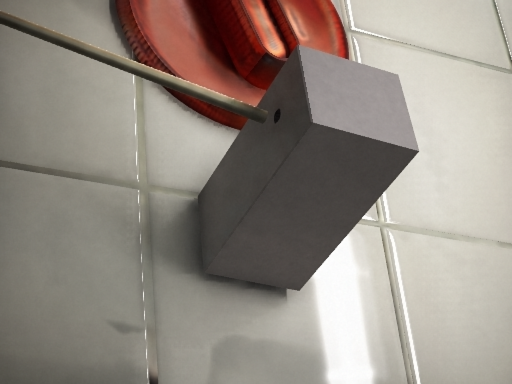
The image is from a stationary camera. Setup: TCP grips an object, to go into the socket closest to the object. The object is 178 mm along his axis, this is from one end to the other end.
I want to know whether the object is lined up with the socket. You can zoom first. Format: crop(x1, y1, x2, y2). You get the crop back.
crop(180, 40, 300, 160)
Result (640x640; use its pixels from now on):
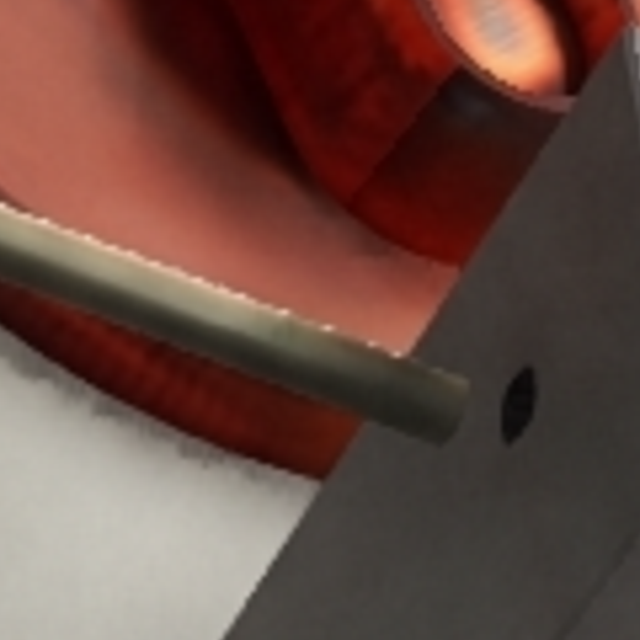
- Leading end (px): (452, 413)
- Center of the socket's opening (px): (518, 405)
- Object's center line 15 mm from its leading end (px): (249, 336)
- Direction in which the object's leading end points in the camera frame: [0.89, 0.31, 0.34]
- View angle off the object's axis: 70.9°
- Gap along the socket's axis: 3.5 mm
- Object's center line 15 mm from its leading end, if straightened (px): (246, 358)
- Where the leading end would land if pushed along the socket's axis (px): (499, 426)
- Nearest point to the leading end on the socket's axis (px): (470, 392)

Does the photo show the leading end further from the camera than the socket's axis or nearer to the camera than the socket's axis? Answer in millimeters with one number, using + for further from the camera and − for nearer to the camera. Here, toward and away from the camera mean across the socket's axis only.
2.1

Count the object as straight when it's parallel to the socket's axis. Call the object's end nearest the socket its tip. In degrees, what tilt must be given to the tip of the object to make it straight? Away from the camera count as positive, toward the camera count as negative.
+3.5°

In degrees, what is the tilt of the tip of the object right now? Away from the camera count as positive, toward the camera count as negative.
-3.5°

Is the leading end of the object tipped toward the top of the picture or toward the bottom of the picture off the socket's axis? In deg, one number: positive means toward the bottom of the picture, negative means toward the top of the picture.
5.5

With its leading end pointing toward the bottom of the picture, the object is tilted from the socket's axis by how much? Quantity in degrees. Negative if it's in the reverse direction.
5.5

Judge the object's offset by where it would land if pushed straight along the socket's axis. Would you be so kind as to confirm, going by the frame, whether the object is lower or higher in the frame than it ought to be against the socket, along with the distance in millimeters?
Lower, 1.7 mm
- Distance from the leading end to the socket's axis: 2.7 mm
